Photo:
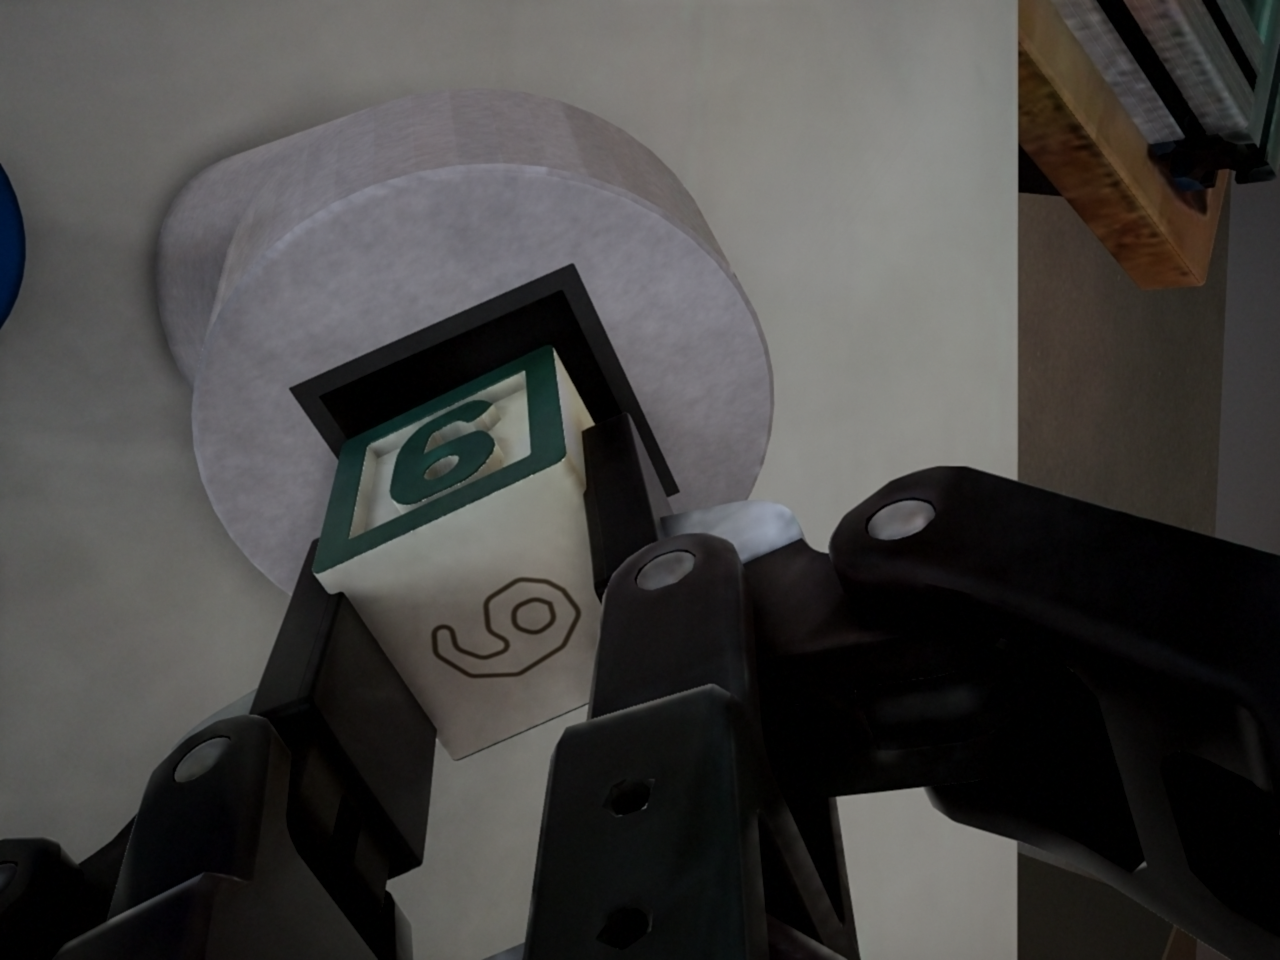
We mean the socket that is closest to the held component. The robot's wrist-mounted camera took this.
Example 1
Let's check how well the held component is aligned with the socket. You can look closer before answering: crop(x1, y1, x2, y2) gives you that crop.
crop(170, 220, 740, 790)
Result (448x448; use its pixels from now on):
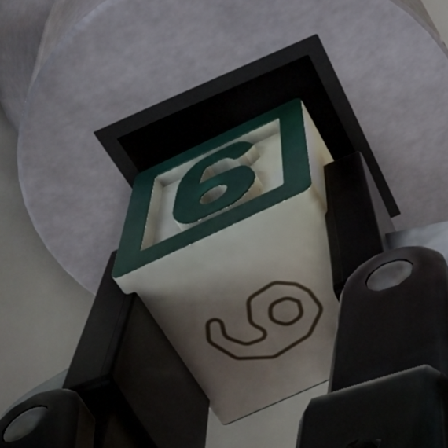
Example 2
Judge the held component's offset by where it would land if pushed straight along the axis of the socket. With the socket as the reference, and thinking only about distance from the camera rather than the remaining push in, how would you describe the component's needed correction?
Closer to the camera
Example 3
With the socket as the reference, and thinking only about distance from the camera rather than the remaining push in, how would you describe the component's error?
Further from the camera than the target
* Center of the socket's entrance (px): (256, 175)
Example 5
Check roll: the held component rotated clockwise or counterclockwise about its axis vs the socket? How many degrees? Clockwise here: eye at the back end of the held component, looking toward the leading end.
Counterclockwise, 2°
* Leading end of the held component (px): (260, 208)
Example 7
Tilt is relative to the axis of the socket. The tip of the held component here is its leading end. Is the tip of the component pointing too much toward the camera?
No
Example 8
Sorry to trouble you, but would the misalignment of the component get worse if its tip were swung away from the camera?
Yes
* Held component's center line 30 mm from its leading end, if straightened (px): (278, 334)
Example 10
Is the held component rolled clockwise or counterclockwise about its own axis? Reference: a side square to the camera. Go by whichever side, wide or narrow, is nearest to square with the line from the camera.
Counterclockwise
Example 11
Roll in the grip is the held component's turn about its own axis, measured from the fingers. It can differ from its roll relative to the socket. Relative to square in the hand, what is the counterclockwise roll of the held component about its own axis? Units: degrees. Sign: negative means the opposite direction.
2
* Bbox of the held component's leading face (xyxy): [133, 95, 377, 308]
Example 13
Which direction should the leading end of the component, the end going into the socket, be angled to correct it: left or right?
left
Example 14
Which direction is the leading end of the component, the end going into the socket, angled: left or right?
right
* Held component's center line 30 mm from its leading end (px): (264, 315)
